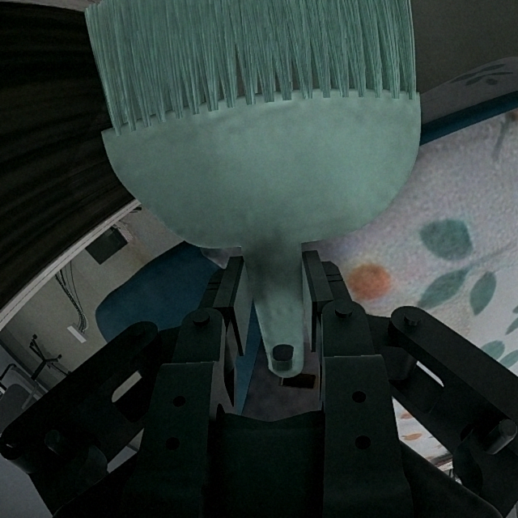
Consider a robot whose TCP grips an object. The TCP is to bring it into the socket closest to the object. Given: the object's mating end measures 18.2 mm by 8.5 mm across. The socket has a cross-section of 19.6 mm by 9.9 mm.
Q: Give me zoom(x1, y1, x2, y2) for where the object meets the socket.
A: zoom(230, 260, 380, 410)
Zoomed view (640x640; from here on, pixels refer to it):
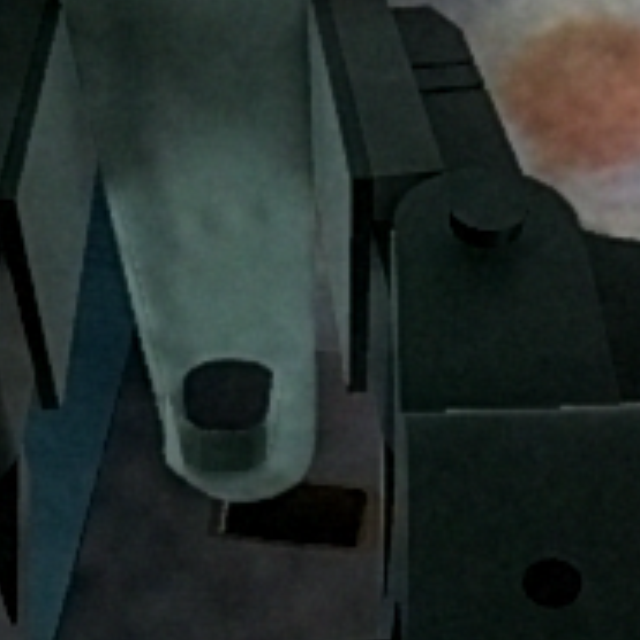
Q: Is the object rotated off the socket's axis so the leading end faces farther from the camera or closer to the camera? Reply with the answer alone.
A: closer
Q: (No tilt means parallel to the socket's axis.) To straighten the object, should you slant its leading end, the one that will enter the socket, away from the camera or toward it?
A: away
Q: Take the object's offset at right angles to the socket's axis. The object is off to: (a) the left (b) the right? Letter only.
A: a
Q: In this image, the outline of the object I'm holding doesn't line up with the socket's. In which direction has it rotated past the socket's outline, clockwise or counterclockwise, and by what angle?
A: Counterclockwise, 7°.
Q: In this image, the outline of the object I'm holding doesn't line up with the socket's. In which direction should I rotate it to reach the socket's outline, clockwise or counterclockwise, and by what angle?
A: Clockwise, 7°.
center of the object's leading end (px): (247, 481)
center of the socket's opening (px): (296, 511)
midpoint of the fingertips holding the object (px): (194, 91)
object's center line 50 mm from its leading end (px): (216, 183)
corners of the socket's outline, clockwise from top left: (229, 474), (369, 489), (365, 549), (219, 533)
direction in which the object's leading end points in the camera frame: [0.13, 0.88, 0.46]
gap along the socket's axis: 8.2 mm
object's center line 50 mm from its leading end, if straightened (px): (276, 212)
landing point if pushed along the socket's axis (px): (243, 512)
